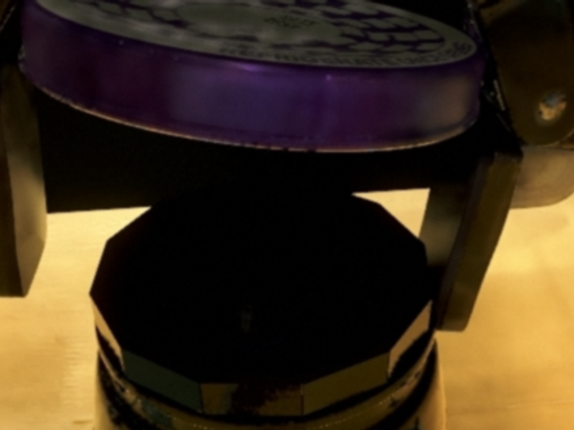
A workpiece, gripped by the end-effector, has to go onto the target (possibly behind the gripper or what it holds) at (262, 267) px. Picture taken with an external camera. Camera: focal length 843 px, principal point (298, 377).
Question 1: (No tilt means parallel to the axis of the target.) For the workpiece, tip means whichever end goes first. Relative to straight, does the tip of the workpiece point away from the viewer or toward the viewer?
toward
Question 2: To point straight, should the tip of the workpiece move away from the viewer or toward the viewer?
away
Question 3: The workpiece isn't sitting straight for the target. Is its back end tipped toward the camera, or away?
Away
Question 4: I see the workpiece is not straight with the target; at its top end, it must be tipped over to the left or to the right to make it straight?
It must be tipped to the left.
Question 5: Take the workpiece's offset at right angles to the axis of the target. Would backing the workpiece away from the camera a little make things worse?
Yes
